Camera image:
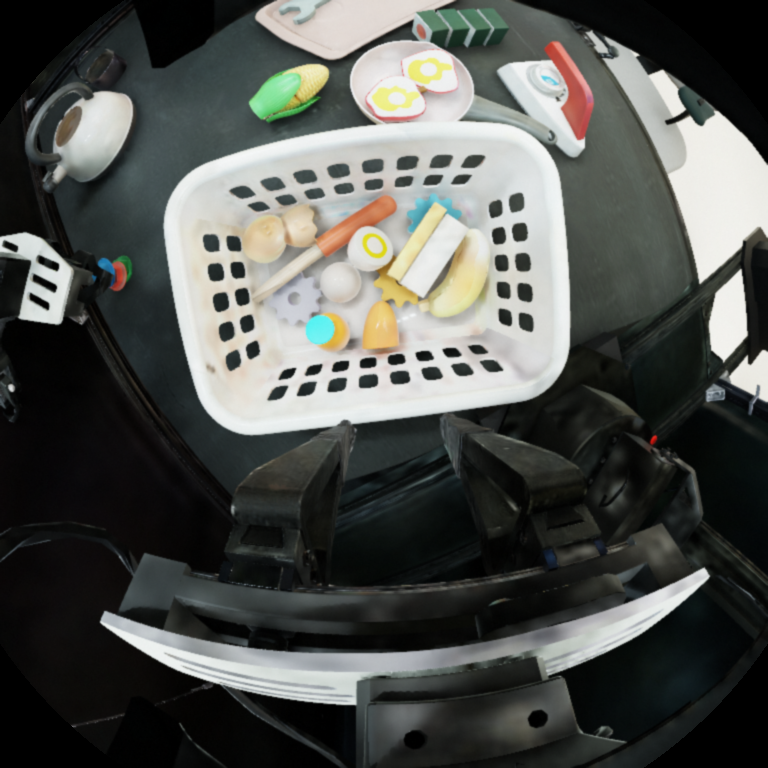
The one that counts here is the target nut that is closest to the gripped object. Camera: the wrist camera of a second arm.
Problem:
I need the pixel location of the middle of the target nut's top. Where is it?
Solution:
(110, 277)
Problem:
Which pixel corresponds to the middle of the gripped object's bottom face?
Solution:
(106, 272)
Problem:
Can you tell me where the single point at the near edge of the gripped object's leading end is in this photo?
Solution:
(115, 272)
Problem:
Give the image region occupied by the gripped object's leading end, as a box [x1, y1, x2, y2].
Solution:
[97, 257, 115, 287]
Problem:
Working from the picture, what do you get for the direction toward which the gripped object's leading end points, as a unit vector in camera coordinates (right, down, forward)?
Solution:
[0.08, -0.57, 0.82]
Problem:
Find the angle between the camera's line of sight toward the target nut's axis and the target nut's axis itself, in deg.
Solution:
46.5°
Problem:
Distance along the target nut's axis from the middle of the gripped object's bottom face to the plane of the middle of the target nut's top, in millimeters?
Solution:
8.7 mm
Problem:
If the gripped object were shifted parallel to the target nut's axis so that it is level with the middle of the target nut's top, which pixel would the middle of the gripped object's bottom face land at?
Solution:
(111, 272)
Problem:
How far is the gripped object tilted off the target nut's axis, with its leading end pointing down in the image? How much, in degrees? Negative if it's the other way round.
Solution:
-15.9
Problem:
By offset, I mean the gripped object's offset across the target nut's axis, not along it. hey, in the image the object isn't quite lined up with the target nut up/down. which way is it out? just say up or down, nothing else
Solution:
up
